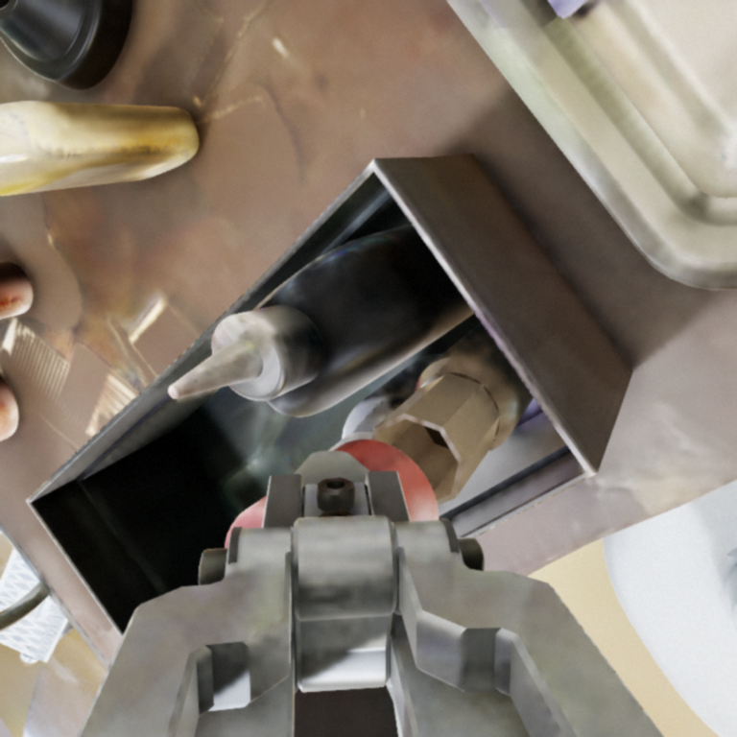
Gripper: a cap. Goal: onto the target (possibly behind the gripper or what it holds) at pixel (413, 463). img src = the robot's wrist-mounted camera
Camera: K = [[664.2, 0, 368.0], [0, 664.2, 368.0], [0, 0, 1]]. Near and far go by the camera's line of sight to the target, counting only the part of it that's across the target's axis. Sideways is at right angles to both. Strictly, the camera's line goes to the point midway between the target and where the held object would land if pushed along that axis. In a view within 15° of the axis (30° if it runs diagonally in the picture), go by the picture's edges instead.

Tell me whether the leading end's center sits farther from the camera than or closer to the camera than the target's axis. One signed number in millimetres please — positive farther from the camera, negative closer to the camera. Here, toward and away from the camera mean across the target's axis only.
+3.6
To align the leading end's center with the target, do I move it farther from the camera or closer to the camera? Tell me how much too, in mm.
3.6 mm closer
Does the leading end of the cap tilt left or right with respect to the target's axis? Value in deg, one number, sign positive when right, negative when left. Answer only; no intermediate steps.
+5
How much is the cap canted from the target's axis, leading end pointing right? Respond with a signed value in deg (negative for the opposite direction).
+5
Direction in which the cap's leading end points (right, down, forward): [0.50, -0.23, 0.84]
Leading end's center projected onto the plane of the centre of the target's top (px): [405, 471]
